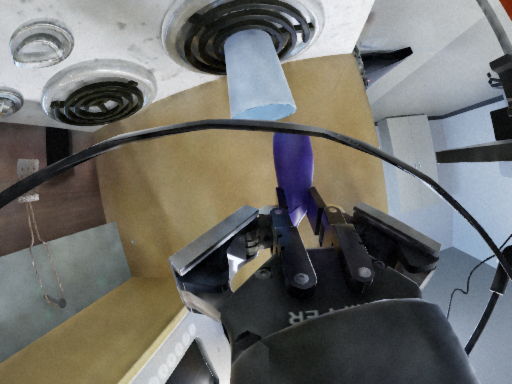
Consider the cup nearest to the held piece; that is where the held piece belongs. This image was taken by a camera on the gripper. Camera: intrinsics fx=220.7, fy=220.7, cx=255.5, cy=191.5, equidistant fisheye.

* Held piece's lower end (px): (289, 122)
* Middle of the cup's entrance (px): (264, 115)
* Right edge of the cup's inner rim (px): (295, 109)
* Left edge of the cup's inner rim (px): (233, 122)
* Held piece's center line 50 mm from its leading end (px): (294, 184)
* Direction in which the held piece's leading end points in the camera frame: [-0.07, -1.00, -0.02]
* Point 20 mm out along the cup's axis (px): (269, 141)
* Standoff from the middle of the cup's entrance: 5.2 mm
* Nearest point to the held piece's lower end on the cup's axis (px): (265, 122)
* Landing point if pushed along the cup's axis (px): (287, 116)
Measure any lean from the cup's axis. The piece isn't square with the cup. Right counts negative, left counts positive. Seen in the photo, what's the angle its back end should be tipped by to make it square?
-6°
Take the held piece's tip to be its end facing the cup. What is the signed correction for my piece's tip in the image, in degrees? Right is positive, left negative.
-6°
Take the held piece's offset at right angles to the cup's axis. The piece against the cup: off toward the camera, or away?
away
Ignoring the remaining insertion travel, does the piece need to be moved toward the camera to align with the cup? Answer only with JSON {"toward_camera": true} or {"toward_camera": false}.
{"toward_camera": true}
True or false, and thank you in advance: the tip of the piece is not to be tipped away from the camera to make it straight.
True
